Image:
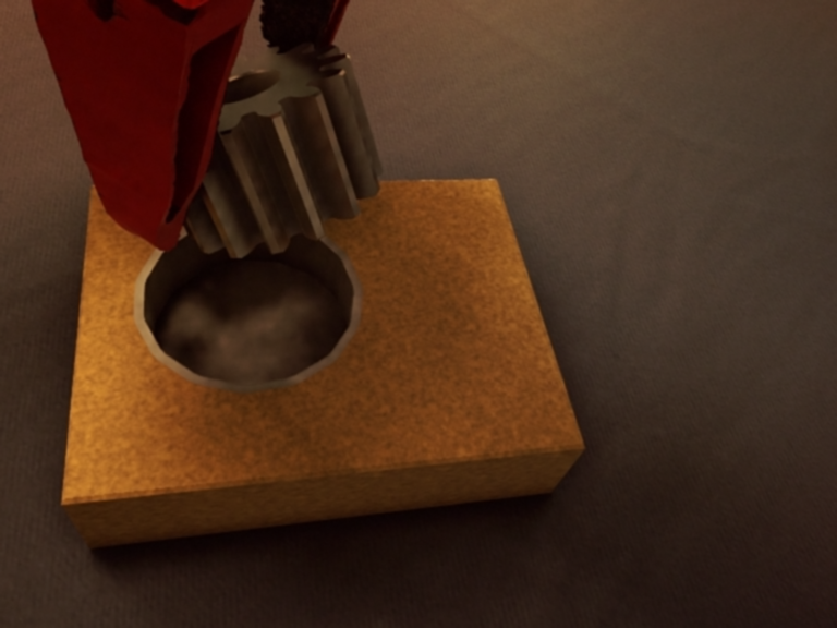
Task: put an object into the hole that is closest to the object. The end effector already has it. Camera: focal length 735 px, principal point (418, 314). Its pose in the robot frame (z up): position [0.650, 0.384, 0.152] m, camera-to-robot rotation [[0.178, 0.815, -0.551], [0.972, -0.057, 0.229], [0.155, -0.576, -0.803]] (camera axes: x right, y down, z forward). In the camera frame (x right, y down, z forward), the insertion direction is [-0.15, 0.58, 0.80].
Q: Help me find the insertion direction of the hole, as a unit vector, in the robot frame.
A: [0.00, 0.00, -1.00]

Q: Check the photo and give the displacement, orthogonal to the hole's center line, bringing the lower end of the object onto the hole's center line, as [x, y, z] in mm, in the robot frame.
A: [14.3, -8.3, 0.0]

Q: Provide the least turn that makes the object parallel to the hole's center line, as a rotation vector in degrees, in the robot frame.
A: [-19, 20, 0]

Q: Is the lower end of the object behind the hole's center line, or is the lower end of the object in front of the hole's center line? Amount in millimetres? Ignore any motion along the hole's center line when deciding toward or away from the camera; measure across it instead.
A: Behind, 14.7 mm

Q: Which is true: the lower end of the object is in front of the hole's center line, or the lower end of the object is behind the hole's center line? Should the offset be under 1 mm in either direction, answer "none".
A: Behind

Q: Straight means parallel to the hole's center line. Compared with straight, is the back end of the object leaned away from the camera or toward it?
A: Away from the camera

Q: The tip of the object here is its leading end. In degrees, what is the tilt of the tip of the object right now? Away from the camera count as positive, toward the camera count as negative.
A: -20°

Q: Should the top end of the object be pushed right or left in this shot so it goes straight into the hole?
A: Right.

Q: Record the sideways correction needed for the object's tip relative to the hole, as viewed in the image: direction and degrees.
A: Left, 20°

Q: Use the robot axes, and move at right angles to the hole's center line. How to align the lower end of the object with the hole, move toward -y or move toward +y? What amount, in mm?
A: -y, 8.3 mm

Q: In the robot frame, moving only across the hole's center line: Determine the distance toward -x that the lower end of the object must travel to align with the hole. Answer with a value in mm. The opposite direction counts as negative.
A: -14.3
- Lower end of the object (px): (286, 200)
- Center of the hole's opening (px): (251, 294)
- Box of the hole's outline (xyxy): [143, 218, 352, 383]
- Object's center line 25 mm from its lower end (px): (242, 87)
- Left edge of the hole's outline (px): (142, 295)
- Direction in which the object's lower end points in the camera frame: [0.23, 0.77, 0.60]
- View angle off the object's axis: 65°
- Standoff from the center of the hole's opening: 13.2 mm
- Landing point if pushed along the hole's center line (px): (285, 241)
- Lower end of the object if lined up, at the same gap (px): (249, 254)
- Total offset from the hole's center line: 16.6 mm
